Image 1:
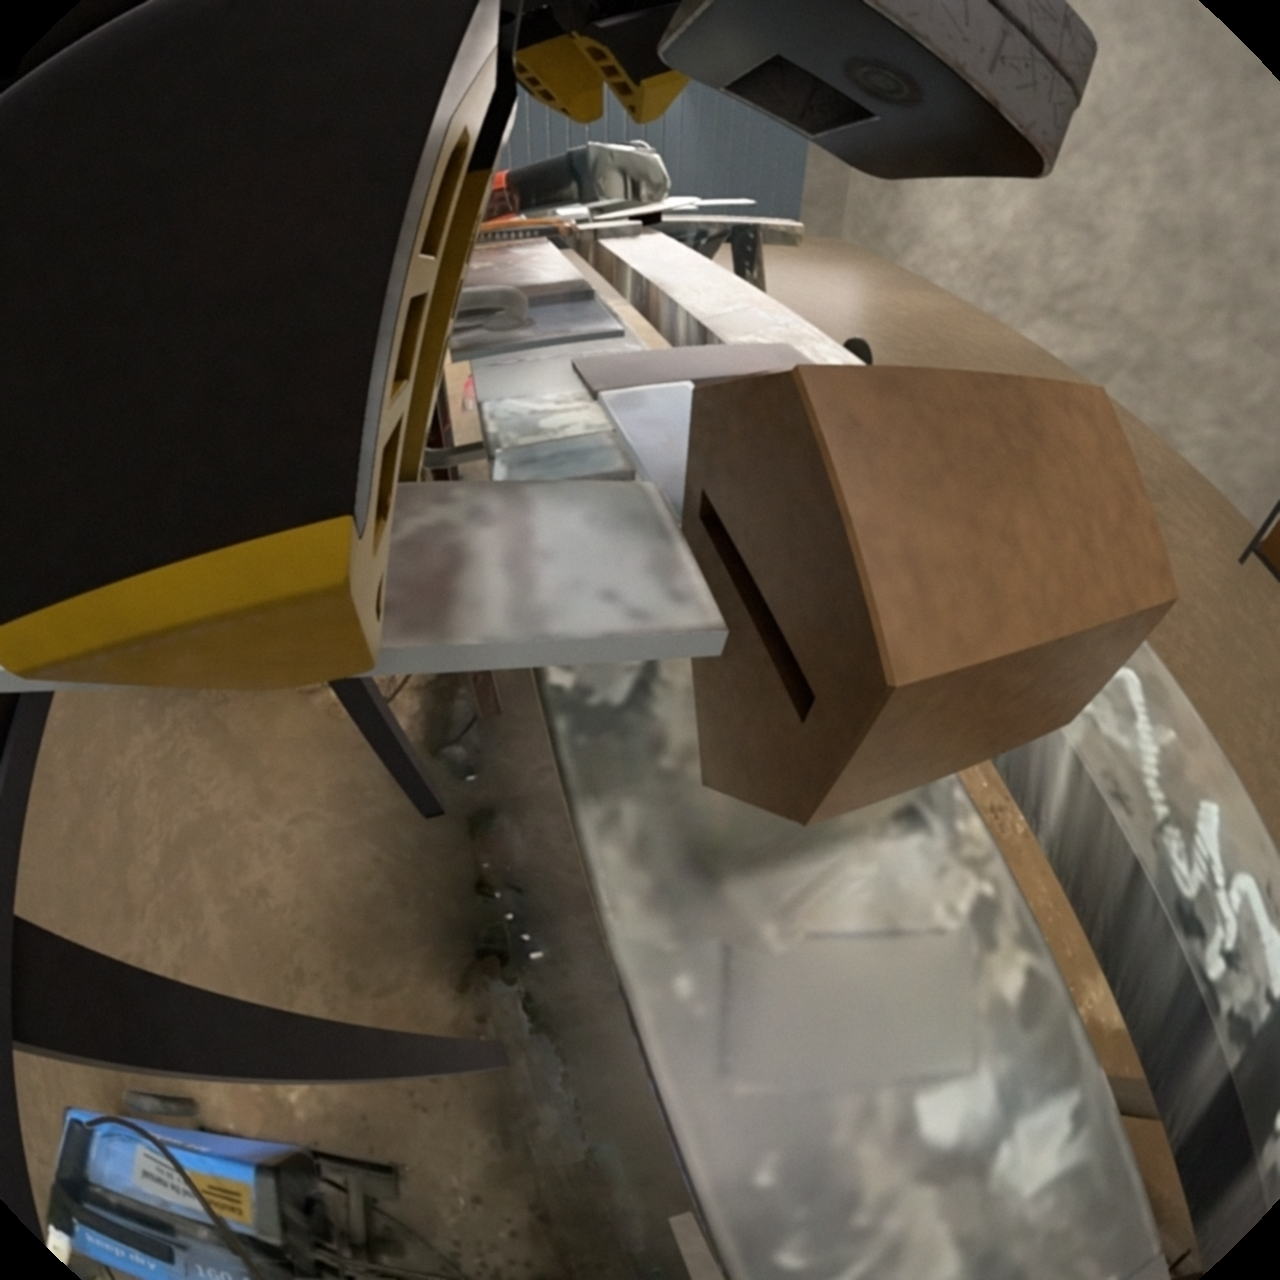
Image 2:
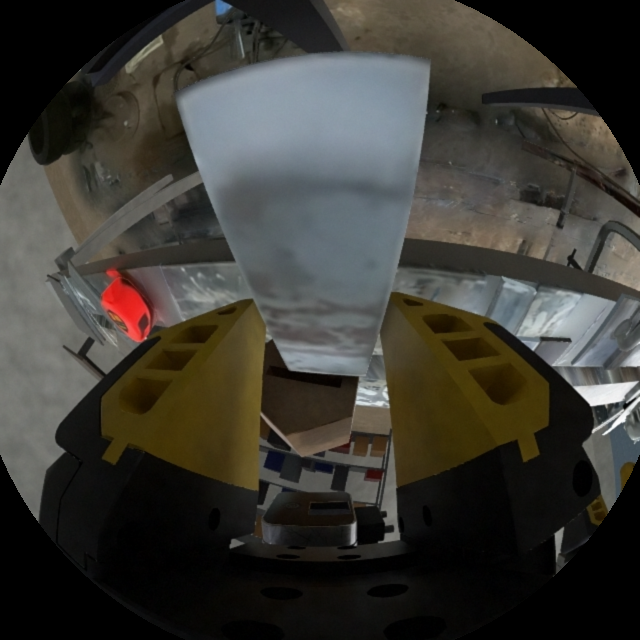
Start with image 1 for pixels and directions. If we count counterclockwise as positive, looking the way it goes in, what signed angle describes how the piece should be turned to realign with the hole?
-6°
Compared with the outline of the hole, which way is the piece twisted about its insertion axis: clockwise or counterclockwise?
It's twisted counterclockwise.
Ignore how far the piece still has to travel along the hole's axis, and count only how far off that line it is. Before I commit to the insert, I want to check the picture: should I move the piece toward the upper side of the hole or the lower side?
Move it toward the lower side in the picture.
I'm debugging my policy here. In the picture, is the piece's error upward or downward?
Upward
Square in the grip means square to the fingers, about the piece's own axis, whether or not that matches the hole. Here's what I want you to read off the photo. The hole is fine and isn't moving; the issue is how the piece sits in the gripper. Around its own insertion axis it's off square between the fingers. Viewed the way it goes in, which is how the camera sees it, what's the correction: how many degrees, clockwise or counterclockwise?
7 degrees counterclockwise
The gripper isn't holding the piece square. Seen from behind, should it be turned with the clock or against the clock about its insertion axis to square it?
It should be turned against the clock.
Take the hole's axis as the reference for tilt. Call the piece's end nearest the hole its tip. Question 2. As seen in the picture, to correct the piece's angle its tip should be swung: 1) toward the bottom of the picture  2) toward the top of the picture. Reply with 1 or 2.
2
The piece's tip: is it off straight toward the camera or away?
Away, by 5°.
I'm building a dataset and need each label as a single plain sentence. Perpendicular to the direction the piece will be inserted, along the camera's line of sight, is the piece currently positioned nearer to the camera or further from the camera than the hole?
It is positioned further from the camera.
